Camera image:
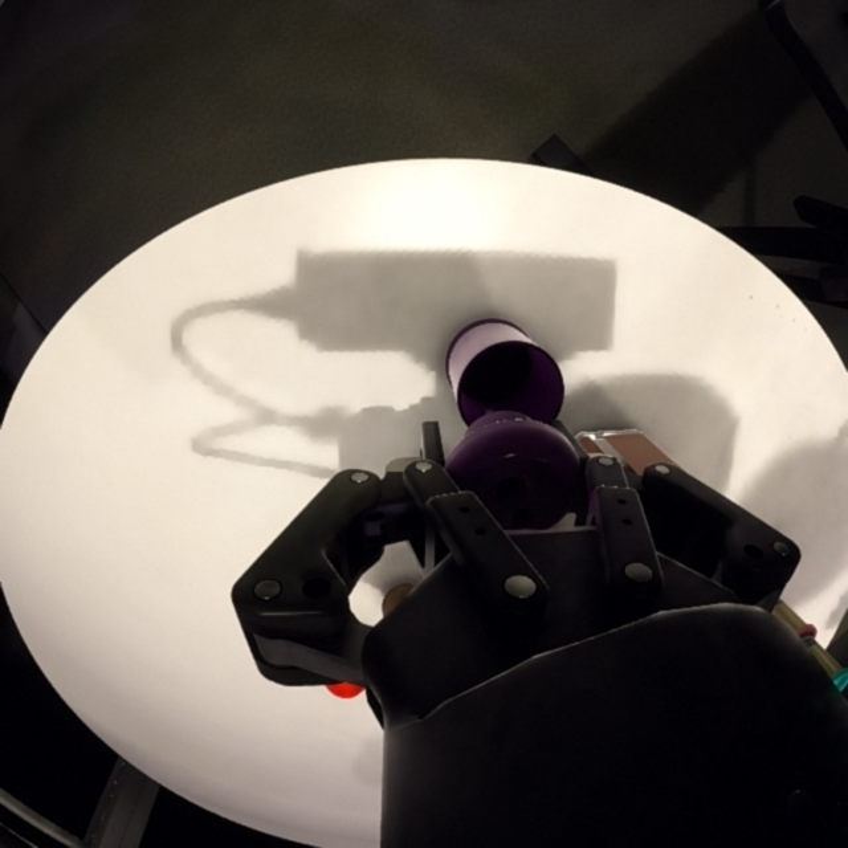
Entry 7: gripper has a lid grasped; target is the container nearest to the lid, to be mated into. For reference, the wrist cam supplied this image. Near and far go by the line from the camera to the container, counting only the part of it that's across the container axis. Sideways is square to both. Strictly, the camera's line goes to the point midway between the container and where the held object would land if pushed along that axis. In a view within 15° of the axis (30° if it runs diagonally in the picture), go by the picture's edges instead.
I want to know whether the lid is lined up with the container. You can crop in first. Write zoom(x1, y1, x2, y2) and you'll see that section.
zoom(330, 240, 630, 540)
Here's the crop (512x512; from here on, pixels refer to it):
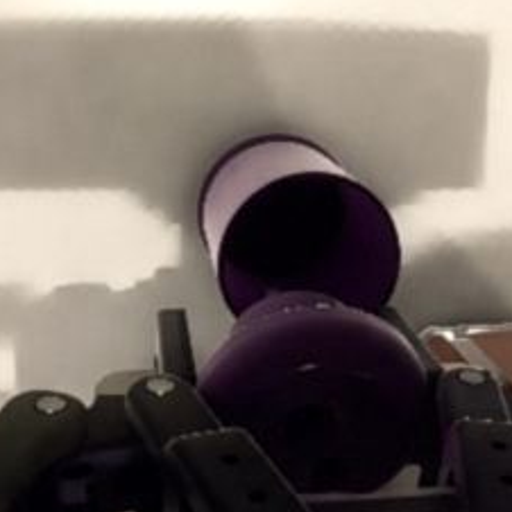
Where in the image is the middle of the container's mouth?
(311, 264)
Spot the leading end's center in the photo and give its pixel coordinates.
(293, 349)
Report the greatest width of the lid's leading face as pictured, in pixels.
137
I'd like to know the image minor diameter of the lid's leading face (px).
108
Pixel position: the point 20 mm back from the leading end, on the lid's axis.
(309, 411)
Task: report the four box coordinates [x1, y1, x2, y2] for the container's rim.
[224, 178, 394, 344]
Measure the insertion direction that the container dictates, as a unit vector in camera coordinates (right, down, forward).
[-0.01, -0.36, 0.93]
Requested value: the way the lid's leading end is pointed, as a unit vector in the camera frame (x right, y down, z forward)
[-0.02, -0.55, 0.83]
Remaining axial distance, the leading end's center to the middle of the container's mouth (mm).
16.1 mm
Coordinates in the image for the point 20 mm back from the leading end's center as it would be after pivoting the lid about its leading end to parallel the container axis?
(311, 392)
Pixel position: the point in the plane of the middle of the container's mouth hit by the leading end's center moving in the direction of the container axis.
(281, 320)
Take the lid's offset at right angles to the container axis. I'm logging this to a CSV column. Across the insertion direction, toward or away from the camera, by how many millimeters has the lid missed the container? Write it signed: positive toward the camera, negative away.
-8.7
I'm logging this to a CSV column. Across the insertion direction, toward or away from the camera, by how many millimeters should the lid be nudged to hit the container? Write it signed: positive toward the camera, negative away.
8.7
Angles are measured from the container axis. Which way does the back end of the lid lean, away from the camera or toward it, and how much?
Away from the camera, 11 degrees.
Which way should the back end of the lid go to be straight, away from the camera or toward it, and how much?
Toward the camera, 11 degrees.
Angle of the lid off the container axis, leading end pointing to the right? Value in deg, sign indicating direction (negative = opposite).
6
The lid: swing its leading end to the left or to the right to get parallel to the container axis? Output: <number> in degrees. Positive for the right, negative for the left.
-6
